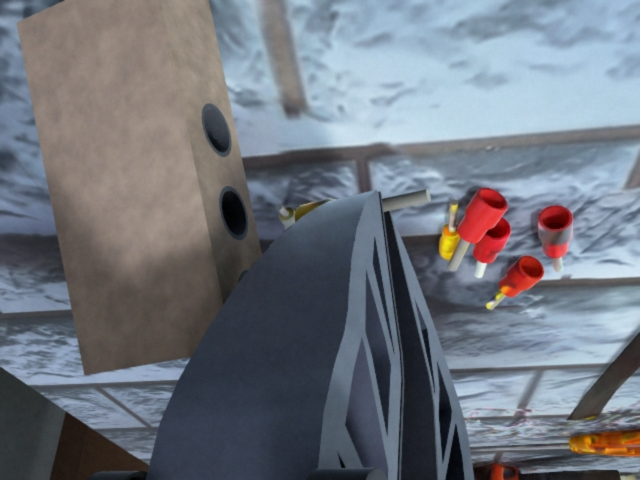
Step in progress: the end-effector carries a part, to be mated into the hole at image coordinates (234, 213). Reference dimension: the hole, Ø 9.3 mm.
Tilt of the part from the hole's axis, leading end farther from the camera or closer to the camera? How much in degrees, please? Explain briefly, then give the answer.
If it were straight, the part would be seen about 69° from end-on
It's seen about 62° from end-on
Its rear end leans 69 - 62 = 7° closer to the camera, so its leading end points farther from the camera
=> Farther, 7°
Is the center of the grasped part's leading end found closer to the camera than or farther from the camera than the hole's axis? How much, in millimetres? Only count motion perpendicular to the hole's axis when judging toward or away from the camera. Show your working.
Leading end at (304, 224), hole at (234, 213)
Gap along the axis ≈ 10.6 mm
Pushed straight in, it lands at (259, 234)
Its miss has a component of 19.2 px farther from the camera
Scale that way ≈ 2.14 px/mm
Offset = 19.2 / 2.14 = 9.0 mm
=> Farther, 9.0 mm
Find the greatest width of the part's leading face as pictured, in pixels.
38 px
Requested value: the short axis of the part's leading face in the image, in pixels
17 px
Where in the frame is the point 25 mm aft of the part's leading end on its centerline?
(415, 196)
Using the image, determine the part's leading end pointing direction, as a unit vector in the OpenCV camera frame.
[-0.87, 0.20, 0.45]
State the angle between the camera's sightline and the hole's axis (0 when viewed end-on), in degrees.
63°
